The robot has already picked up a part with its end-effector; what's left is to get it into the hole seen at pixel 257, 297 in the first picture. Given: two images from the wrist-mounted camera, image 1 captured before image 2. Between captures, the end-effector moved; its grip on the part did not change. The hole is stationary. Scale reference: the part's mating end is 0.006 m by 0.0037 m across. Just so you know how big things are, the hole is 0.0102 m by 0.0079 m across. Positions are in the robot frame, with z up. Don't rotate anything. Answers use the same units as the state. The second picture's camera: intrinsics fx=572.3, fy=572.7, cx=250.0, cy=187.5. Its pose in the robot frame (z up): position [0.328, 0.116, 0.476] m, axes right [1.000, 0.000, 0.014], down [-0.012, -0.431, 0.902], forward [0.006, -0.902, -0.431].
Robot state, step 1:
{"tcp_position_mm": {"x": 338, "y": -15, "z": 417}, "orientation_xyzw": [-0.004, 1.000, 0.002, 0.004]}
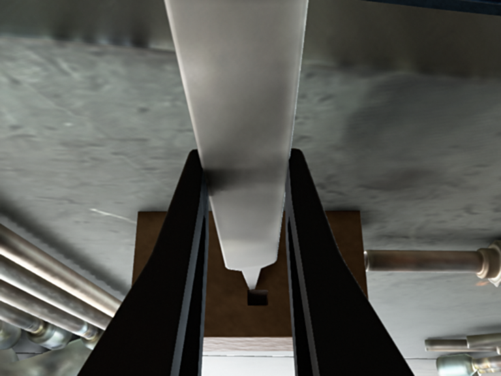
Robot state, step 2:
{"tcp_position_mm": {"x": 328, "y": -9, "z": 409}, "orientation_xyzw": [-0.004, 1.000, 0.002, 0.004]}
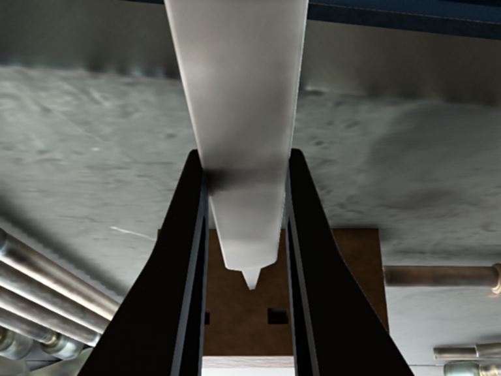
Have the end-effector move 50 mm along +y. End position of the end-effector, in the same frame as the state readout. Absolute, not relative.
{"x": 328, "y": 41, "z": 409}
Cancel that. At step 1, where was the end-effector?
{"x": 338, "y": -15, "z": 417}
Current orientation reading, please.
[-0.004, 1.000, 0.002, 0.004]
